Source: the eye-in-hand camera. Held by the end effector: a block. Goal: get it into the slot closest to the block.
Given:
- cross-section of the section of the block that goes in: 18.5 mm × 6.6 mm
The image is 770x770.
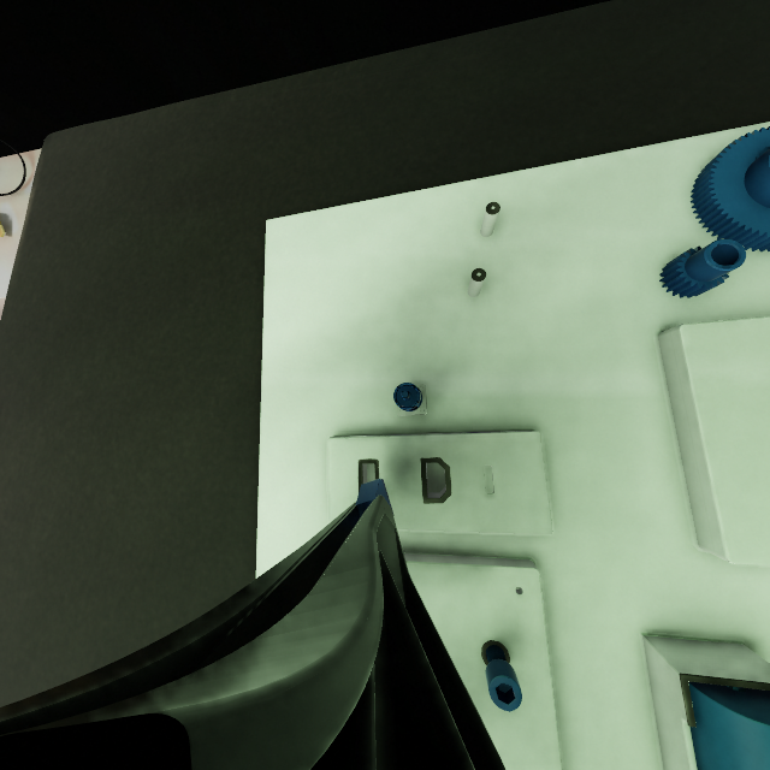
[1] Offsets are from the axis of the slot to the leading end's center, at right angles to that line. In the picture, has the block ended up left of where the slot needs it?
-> No

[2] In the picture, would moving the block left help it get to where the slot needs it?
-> Yes

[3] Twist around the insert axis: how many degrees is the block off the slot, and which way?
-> 17°, counterclockwise

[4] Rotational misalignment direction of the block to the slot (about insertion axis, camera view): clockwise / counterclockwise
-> counterclockwise

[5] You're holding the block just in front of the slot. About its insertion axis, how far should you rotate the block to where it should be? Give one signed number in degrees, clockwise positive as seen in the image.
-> +17°

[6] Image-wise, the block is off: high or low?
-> Low

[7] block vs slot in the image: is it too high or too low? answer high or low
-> low

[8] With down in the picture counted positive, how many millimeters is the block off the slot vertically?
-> 5.5 mm
